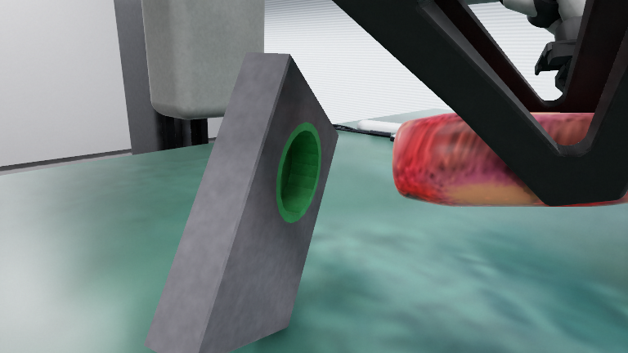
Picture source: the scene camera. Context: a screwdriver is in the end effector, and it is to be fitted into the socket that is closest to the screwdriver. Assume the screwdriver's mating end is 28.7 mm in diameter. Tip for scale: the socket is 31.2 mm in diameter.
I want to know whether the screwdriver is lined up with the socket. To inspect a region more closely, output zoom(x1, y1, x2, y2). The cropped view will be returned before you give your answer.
zoom(220, 50, 520, 350)
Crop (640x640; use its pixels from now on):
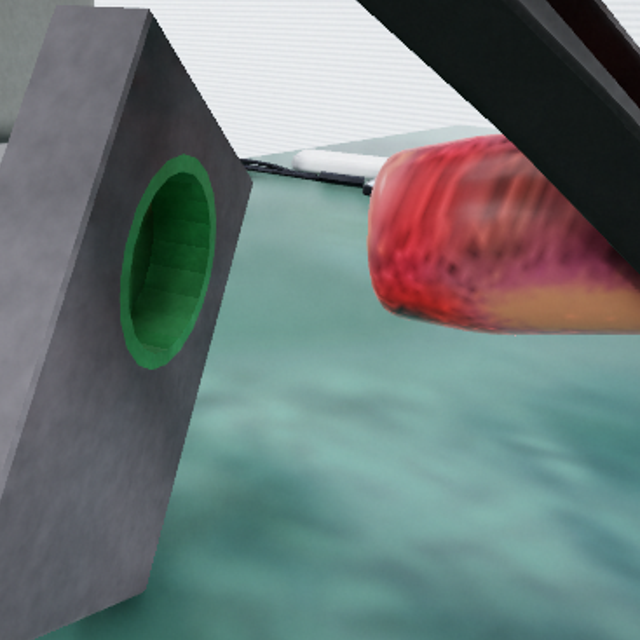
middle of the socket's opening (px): (174, 263)
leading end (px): (385, 234)
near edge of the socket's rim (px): (131, 260)
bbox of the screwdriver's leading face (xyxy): [362, 155, 405, 312]
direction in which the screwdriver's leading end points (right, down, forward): [-0.86, -0.03, 0.52]
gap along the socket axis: 33 mm
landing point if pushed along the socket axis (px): (199, 206)

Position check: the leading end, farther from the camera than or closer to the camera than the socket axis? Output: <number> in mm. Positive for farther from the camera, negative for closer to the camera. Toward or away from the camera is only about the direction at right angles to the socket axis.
7

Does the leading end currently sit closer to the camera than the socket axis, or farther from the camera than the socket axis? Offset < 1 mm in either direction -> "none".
farther

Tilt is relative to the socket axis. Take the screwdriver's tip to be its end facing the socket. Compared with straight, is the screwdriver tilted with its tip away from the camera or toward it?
It's tilted with its tip away from the camera.

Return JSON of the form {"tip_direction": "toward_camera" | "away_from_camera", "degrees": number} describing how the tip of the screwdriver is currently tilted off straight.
{"tip_direction": "away_from_camera", "degrees": 9}

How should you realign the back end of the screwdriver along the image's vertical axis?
Tilt it down
